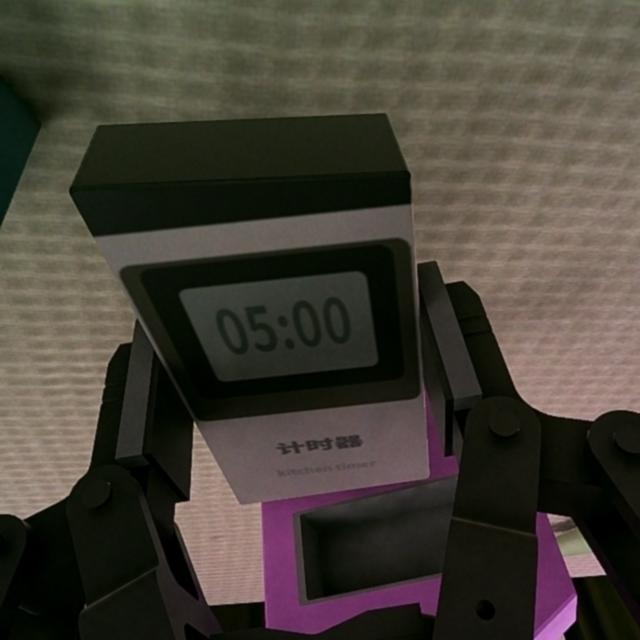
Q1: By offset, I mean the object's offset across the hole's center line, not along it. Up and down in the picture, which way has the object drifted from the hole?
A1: Up
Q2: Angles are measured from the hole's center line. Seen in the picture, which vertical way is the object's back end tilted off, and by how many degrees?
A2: Up, 6°
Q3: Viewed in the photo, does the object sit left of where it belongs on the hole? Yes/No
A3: Yes
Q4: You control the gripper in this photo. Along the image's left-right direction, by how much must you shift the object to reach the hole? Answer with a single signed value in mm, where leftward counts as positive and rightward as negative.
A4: -14 mm
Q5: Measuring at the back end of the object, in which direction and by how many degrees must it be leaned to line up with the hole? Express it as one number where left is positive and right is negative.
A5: +11°
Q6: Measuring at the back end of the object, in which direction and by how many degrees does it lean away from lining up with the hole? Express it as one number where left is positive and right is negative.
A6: -11°
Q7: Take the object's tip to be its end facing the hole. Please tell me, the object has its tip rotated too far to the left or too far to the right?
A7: Too far to the left.
